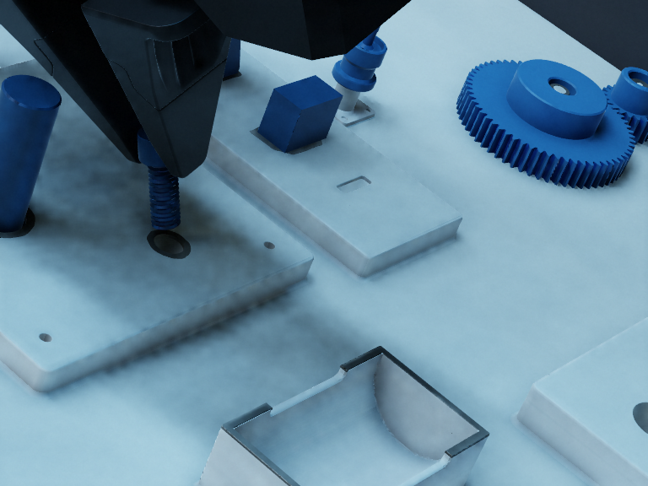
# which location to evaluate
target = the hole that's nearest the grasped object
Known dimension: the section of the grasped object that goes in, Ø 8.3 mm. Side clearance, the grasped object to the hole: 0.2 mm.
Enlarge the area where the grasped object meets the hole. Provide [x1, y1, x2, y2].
[100, 150, 240, 290]
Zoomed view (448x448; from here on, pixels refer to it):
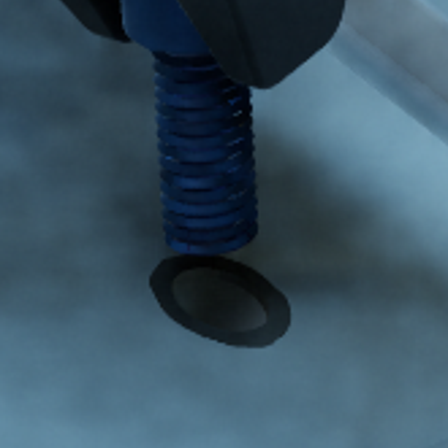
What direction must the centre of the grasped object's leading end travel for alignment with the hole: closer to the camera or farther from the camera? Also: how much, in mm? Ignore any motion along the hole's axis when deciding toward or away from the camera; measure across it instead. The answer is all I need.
4.1 mm closer
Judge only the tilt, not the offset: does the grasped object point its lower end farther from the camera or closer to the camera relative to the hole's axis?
closer
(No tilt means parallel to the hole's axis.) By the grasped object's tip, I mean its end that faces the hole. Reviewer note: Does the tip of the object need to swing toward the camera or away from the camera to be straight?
The tip needs to swing 5° away from the camera.
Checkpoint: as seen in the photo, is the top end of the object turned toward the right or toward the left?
left
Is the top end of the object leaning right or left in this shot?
Left.
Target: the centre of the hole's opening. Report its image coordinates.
(221, 299)
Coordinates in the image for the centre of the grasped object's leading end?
(210, 234)
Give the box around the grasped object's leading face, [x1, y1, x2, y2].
[163, 213, 258, 255]
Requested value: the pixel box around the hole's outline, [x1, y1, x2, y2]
[172, 268, 269, 330]
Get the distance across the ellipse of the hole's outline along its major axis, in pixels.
102
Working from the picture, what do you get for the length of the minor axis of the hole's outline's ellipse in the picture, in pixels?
56
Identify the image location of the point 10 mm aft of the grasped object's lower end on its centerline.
(205, 131)
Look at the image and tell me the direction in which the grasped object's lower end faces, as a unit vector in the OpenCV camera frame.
[0.02, 0.89, 0.46]
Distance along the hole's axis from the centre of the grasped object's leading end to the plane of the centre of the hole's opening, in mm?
3.3 mm
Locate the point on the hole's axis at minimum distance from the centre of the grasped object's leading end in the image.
(232, 269)
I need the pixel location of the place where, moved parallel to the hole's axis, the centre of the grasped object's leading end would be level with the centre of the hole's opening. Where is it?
(200, 264)
